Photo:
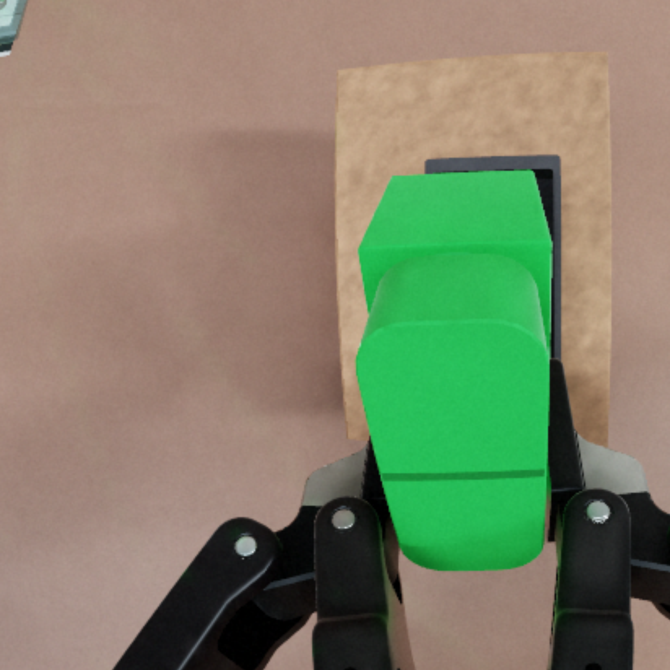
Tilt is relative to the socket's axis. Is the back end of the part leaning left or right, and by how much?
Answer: Right, 10°
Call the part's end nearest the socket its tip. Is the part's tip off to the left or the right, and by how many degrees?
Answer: The left, 10°
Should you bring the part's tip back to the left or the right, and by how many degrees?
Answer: The right, 10°
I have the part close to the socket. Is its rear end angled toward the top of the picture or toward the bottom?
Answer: Bottom
